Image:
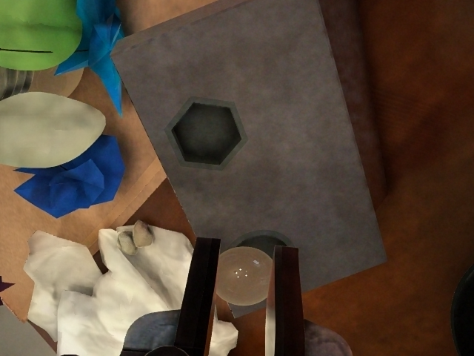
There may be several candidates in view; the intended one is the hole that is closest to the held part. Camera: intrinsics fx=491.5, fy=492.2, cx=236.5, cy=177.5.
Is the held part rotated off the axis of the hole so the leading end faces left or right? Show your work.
Leading end at (244, 266)
10 mm back along its center line: (243, 290)
If it were straight, that would be at (249, 287)
The difference has a component of 6.9 px left
At about 3.55 px/mm, that's 6.9 / 3.55 = 1.9 mm
Its back end leans asin(1.9 / 10) = 11° that way, so its leading end points right
Answer: Right

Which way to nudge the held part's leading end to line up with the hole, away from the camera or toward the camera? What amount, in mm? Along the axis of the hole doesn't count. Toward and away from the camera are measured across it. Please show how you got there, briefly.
Leading end at (244, 266), hole at (259, 262)
Gap along the axis ≈ 16.5 mm
Pushed straight in, it lands at (237, 237)
Its miss has a component of 29.5 px toward the camera
Scale that way ≈ 2.49 px/mm
Offset = 29.5 / 2.49 = 11.8 mm
Answer: Away, 11.8 mm

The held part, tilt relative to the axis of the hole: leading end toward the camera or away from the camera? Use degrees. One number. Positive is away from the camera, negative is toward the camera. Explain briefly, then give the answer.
Leading end at (244, 266)
10 mm back along its center line: (243, 290)
If it were straight, that would be at (249, 287)
The difference has a component of 1.7 px away from the camera
At about 2.85 px/mm, that's 1.7 / 2.85 = 0.6 mm
Its back end leans asin(0.6 / 10) = 3° that way, so its leading end points toward the camera
Answer: -3

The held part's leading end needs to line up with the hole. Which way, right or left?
Right
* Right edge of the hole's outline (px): (290, 253)
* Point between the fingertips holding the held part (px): (244, 267)
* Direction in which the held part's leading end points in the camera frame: [0.05, -0.51, 0.86]
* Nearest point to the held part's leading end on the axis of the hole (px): (268, 292)
